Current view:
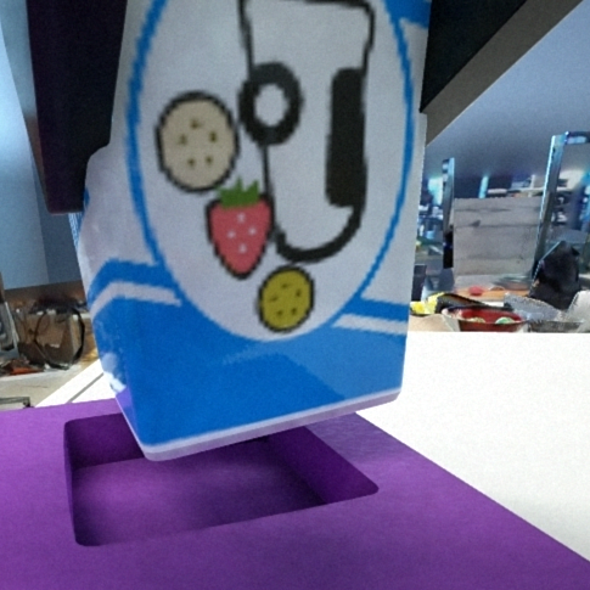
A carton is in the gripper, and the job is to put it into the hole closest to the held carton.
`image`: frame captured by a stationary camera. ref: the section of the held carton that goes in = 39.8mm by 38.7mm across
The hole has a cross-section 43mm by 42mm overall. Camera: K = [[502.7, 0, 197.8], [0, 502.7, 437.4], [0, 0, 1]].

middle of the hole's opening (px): (196, 450)
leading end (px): (232, 388)
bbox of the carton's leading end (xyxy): [103, 338, 405, 471]
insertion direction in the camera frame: [0.03, 0.91, 0.41]
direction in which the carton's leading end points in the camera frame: [0.11, 0.88, 0.47]
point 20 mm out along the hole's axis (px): (192, 328)
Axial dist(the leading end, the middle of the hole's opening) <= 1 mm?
no
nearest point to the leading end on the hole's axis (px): (194, 401)
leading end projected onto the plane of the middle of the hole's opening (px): (232, 435)
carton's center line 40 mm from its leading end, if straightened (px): (231, 103)
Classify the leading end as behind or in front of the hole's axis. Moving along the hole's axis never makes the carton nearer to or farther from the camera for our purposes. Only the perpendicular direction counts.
behind
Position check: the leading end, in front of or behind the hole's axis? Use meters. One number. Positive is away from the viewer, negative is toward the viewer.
0.006
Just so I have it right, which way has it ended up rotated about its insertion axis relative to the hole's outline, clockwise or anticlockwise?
Anticlockwise
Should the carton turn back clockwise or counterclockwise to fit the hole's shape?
clockwise
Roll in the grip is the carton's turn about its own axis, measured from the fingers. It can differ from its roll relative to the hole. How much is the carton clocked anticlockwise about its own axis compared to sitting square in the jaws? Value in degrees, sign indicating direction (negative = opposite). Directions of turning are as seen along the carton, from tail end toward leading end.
-1.2
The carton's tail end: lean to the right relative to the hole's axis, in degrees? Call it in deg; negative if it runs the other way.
-4.2
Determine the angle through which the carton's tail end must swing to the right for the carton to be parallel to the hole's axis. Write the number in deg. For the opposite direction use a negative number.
4.2
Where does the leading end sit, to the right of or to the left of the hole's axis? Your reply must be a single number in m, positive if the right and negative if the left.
0.006
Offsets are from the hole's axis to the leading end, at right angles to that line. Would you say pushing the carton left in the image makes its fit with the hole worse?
No
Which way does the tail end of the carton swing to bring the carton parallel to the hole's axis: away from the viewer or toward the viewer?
away
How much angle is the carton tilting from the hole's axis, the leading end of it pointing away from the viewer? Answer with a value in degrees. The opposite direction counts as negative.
3.5
